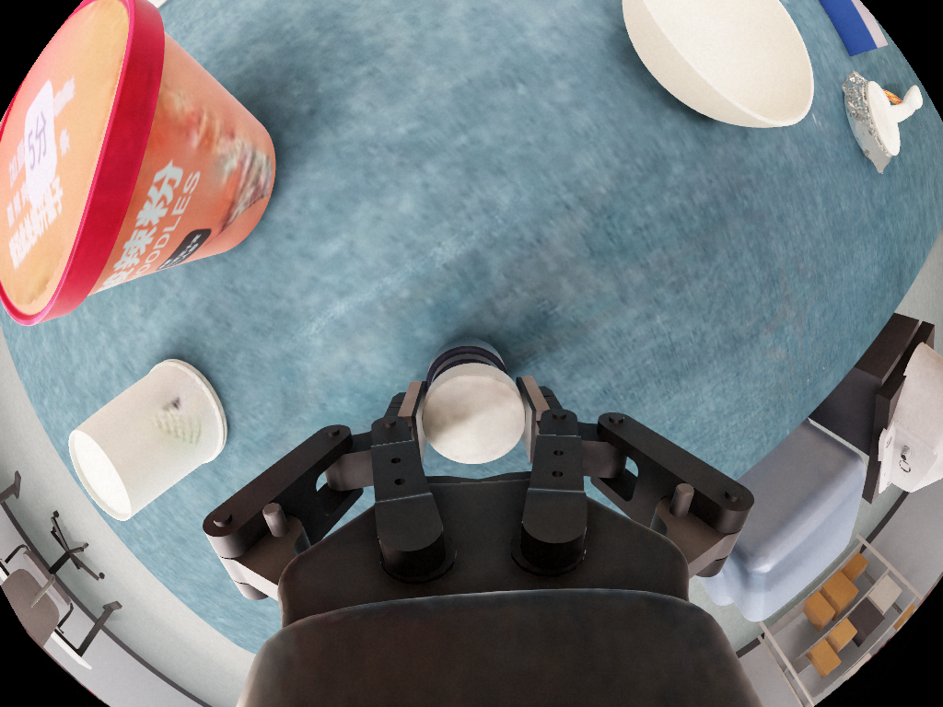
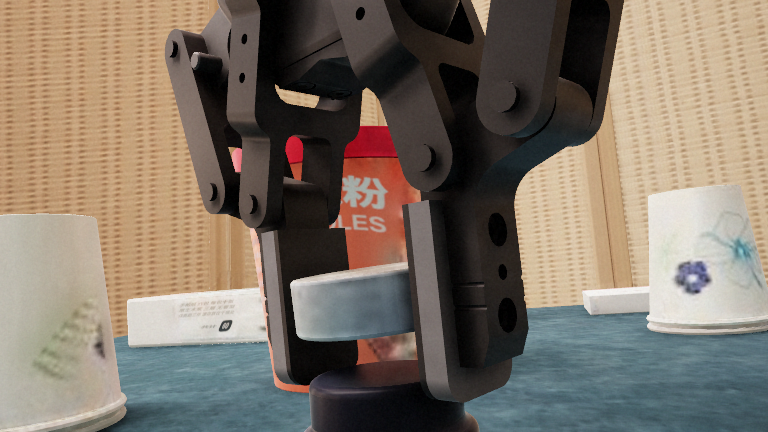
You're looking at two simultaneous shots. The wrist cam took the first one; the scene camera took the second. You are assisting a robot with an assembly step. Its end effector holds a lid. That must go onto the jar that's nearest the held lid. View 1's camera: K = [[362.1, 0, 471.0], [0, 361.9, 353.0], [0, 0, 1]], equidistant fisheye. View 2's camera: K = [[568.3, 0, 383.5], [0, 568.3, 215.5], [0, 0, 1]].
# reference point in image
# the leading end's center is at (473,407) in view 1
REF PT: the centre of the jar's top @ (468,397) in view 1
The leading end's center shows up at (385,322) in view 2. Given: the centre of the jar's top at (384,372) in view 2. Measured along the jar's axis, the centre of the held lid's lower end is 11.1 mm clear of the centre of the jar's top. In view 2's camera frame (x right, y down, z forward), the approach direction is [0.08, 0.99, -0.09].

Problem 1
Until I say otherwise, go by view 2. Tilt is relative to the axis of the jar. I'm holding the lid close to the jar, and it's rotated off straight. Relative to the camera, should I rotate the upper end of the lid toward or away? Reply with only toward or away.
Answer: away

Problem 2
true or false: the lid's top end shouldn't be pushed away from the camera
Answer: false

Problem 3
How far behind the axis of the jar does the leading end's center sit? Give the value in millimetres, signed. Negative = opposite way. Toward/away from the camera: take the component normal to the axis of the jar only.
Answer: -1.0

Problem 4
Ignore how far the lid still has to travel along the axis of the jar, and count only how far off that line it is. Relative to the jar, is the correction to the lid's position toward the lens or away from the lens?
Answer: Away from the lens

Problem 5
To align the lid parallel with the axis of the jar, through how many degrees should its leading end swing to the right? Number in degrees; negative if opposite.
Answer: -3

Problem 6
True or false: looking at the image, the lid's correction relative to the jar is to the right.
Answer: False

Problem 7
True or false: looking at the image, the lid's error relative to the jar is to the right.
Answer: True

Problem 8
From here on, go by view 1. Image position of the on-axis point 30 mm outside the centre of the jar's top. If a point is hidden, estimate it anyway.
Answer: (471,429)

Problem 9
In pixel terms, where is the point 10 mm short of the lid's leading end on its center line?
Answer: (473,419)

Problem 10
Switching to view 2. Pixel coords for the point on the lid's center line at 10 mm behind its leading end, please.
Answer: (379,279)

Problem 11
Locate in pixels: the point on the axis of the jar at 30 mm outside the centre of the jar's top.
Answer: (373,240)

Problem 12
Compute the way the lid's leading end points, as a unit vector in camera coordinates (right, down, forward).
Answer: [0.14, 0.99, -0.05]

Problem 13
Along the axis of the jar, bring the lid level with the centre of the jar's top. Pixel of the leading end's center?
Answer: (389,372)

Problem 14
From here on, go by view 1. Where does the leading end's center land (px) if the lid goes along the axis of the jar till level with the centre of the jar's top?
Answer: (472,397)
